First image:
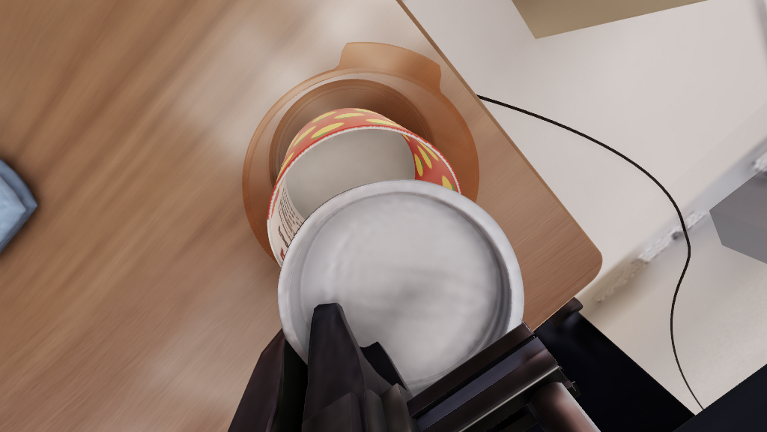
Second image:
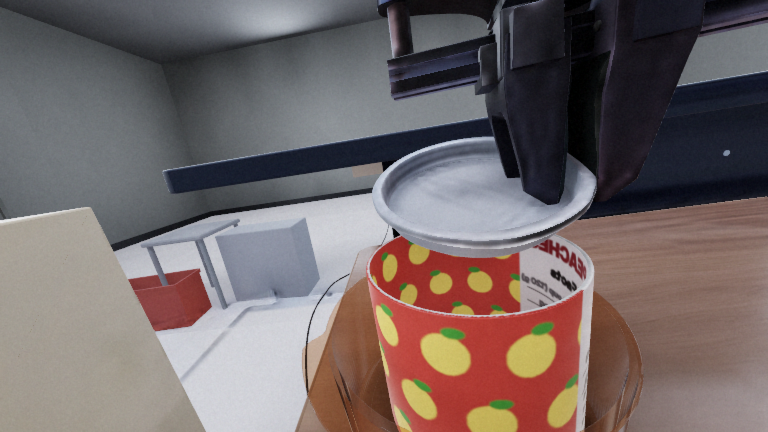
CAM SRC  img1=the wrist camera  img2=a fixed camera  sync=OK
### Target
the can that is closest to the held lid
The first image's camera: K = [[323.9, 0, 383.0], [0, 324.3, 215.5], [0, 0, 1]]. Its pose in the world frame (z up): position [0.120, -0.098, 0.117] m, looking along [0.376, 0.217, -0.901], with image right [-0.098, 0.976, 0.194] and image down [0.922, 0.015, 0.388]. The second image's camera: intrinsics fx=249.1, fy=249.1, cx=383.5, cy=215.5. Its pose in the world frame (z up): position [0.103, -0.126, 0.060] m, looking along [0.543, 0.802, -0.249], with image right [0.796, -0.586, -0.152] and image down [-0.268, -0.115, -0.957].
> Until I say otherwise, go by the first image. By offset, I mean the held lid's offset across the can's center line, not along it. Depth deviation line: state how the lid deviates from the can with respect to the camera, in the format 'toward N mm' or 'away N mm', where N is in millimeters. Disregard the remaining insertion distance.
away 16.0 mm
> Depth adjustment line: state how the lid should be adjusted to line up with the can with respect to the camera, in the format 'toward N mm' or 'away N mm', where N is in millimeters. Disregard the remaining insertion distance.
toward 16.0 mm
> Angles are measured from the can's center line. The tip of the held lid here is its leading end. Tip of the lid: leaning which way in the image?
Right
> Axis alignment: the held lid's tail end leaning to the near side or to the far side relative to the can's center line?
Near side
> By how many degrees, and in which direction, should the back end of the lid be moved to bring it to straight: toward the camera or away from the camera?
19°, away from the camera
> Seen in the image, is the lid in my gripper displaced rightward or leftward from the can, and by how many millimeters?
Rightward, 0.8 mm
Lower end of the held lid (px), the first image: [398, 289]
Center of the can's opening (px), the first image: [370, 226]
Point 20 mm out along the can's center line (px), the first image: [383, 259]
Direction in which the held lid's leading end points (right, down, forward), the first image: [0.01, -0.14, 0.99]
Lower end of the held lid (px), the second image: [469, 198]
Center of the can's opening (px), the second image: [464, 252]
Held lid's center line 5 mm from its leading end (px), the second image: [469, 185]
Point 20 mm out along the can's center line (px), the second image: [459, 189]
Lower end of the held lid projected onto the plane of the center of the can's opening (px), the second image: [471, 234]
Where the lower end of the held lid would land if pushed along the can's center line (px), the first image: [388, 265]
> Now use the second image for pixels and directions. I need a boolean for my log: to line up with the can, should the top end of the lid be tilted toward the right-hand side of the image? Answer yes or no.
no
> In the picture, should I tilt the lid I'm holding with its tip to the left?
No
